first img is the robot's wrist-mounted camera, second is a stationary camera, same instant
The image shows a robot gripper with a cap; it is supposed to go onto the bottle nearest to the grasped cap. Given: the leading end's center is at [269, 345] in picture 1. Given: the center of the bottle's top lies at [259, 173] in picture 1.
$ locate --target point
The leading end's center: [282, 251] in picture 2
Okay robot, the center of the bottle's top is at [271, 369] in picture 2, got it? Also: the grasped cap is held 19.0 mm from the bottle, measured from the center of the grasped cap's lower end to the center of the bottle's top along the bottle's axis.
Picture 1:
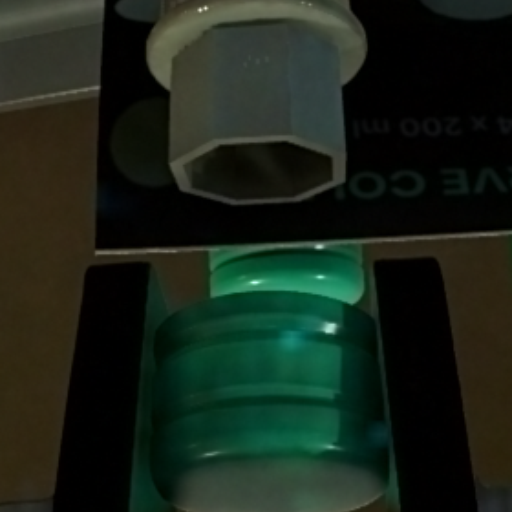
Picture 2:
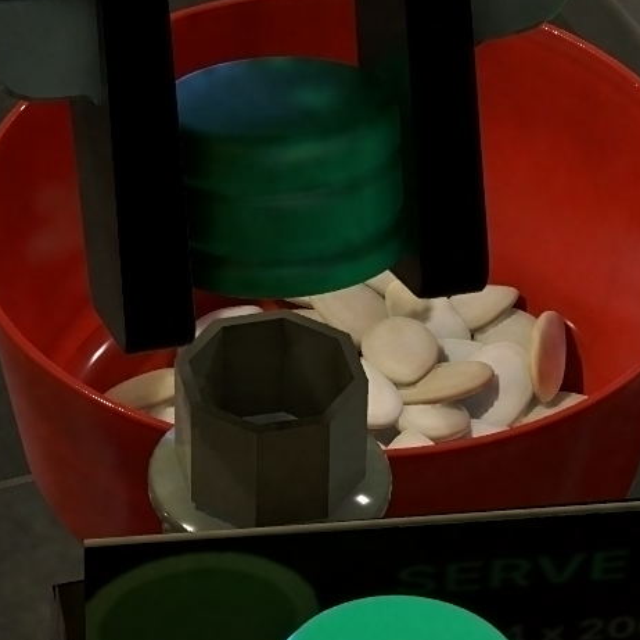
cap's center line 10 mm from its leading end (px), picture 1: [269, 430]
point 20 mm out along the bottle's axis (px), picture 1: [266, 348]
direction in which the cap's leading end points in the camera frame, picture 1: [-0.04, -0.79, 0.62]
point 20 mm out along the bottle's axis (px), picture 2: [273, 220]
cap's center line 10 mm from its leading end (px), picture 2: [275, 160]
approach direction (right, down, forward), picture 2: [-0.04, 0.76, 0.64]
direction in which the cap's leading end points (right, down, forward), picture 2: [0.05, 0.90, 0.43]
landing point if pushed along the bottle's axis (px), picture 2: [279, 392]
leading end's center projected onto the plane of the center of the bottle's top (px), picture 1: [262, 185]

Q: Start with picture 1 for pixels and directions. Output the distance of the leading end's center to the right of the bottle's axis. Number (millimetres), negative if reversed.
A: 0.3

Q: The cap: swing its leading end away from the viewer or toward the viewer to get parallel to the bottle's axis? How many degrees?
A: 15° toward

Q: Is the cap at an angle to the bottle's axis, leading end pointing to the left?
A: no

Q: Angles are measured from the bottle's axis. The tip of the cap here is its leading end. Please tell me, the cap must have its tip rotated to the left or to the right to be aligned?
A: To the left.

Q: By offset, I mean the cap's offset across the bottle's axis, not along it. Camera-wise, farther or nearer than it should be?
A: Farther

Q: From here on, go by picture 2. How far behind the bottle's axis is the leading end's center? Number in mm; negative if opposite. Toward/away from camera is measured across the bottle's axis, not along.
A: -3.7
